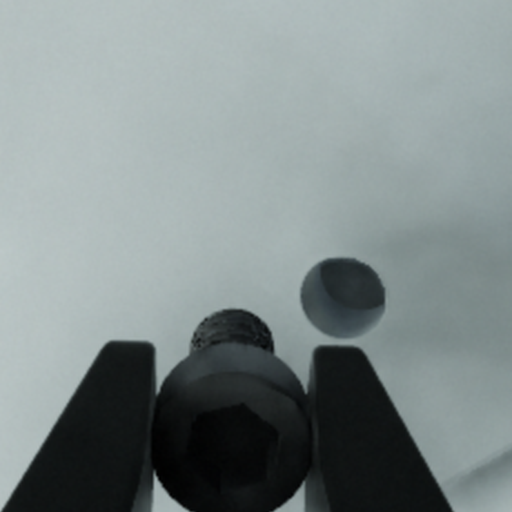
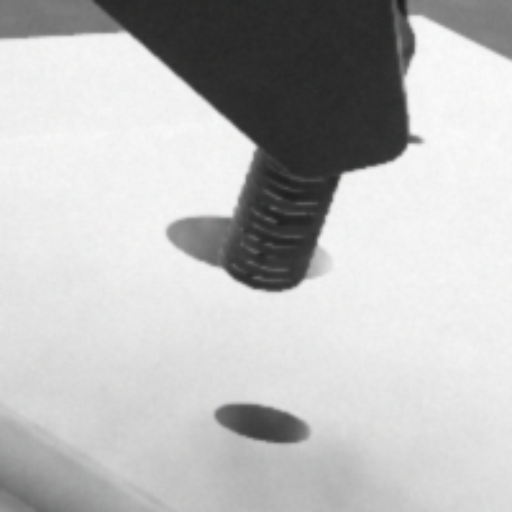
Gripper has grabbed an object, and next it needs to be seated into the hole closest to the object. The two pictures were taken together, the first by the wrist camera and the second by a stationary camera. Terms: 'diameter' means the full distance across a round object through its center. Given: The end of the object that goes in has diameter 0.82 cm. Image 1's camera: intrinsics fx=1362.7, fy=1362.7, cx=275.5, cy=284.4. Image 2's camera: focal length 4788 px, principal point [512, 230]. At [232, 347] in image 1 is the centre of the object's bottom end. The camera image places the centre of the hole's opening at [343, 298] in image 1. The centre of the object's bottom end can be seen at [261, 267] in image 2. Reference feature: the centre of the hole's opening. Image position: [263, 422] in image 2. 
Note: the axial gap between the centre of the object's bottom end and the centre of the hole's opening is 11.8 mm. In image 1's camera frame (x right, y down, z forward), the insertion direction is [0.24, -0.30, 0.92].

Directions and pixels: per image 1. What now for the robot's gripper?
Tilt the object's rear end 15° left and 4° down in the image, pivoting on its leading end. Move the object 9 mm right and 2 mm up in the image. Then slide it straight in.
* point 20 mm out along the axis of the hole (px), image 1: [301, 366]
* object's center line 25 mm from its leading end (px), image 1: [231, 435]
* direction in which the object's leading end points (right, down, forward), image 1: [-0.03, -0.24, 0.97]
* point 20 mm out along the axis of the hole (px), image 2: [307, 219]
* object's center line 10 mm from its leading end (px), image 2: [291, 180]
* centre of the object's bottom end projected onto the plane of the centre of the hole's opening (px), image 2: [236, 384]
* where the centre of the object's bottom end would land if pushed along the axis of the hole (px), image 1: [261, 309]
